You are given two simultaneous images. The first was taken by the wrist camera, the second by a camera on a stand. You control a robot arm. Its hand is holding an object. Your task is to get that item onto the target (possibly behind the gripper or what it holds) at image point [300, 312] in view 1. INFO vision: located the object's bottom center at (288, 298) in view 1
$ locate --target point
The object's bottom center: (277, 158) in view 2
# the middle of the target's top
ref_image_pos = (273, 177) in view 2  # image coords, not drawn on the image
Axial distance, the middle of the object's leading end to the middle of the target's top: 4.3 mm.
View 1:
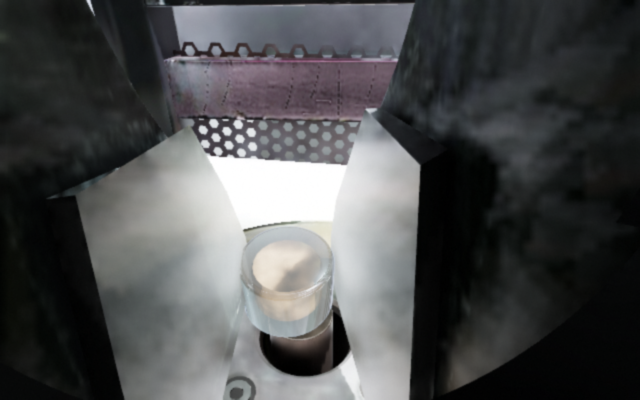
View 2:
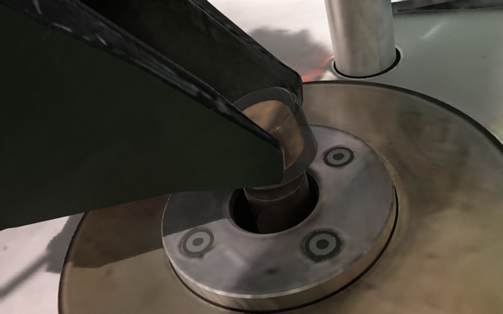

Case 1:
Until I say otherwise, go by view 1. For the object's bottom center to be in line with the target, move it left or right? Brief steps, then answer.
Bottom at (288, 298), target at (300, 312)
Gap along the axis ≈ 4.3 mm
Pushed straight on, it lands at (289, 308)
Its miss has a component of 10.6 px left
Scale that way ≈ 3.52 px/mm
Offset = 10.6 / 3.52 = 3.0 mm
Answer: Right
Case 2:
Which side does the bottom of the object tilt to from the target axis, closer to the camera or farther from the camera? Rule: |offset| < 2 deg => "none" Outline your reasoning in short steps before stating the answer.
If it were straight, the object would be seen about 46° from end-on
It's seen about 36° from end-on
Its tail end leans 46 - 36 = 10° closer to the camera, so its bottom points farther from the camera
Answer: Farther
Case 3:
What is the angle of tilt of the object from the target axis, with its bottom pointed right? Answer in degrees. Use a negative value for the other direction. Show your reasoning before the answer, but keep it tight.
Bottom at (288, 298)
10 mm back along its center line: (287, 275)
If it were straight, that would be at (286, 270)
The difference has a component of 0.4 px right
At about 3.78 px/mm, that's 0.4 / 3.78 = 0.1 mm
Its tail end leans asin(0.1 / 10) = 1° that way, so its bottom points left
Answer: -1
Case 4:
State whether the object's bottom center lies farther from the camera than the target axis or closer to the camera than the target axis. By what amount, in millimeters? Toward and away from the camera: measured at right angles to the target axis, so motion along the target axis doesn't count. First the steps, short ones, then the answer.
View 1: bottom at (288, 298), target at (300, 312)
View 2: bottom at (277, 158), target at (273, 177)
Let g be the gap along the axis, d the offset away from view 1's camera, and s the offset to the right in view 1
s ≈ -3.0 mm
In view 1 it looks 4.2 mm out along the axis: 0.69 g + 0.73 d + 0.01 s = 4.2
In view 2 it looks 4.7 mm out along the axis: 0.75 g - 0.21 d - 0.62 s = 4.7
Solving: g = 4.3 mm, d = 1.8 mm
Answer: 1.8 mm farther
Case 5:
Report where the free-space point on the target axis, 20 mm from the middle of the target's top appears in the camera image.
(297, 257)
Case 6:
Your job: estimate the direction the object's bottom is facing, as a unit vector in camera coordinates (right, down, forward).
[-0.02, 0.77, 0.63]
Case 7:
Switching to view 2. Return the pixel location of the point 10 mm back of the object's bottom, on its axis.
(263, 133)
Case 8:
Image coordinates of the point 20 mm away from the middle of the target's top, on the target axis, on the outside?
(256, 122)
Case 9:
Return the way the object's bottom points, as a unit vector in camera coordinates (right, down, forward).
[0.41, 0.71, 0.57]
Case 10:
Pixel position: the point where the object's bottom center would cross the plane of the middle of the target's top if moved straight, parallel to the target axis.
(281, 169)
